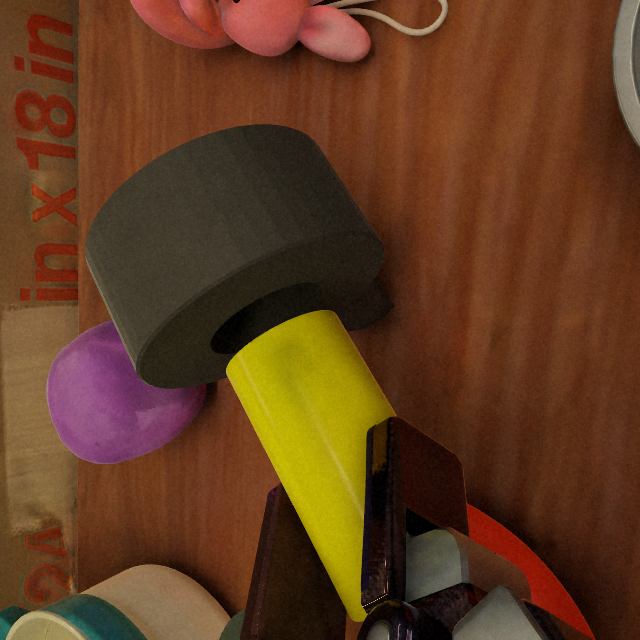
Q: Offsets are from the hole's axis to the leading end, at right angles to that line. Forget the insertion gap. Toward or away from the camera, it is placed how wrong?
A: Too much toward the camera

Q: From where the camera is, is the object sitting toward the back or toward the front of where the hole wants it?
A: front

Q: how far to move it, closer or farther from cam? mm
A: farther, 1.7 mm
